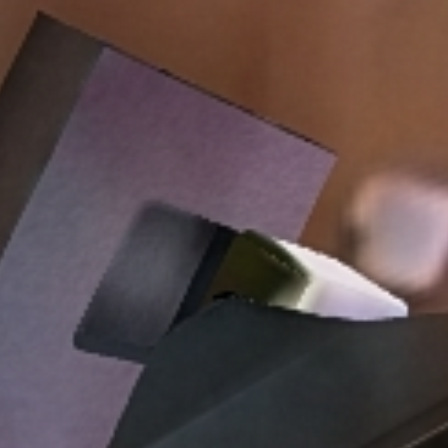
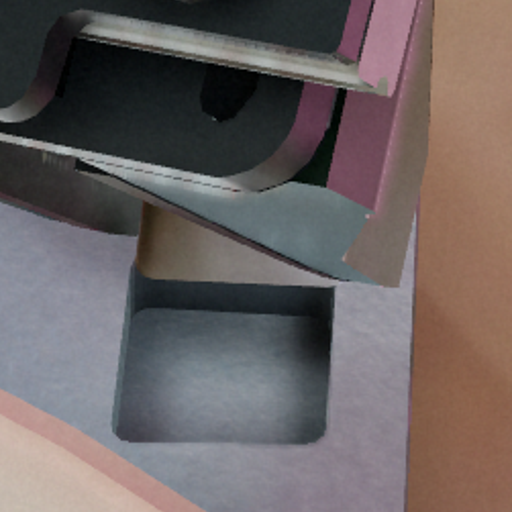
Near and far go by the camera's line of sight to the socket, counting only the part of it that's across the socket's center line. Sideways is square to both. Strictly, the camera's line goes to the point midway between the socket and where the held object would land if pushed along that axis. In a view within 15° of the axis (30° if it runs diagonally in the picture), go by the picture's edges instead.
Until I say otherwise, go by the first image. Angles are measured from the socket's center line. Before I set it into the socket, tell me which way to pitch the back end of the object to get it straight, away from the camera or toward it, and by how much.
Toward the camera by 4°
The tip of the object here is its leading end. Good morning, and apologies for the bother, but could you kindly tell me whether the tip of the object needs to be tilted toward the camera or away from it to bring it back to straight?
Away
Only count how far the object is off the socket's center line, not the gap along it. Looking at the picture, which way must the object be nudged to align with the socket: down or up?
Down
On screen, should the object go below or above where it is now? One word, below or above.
below
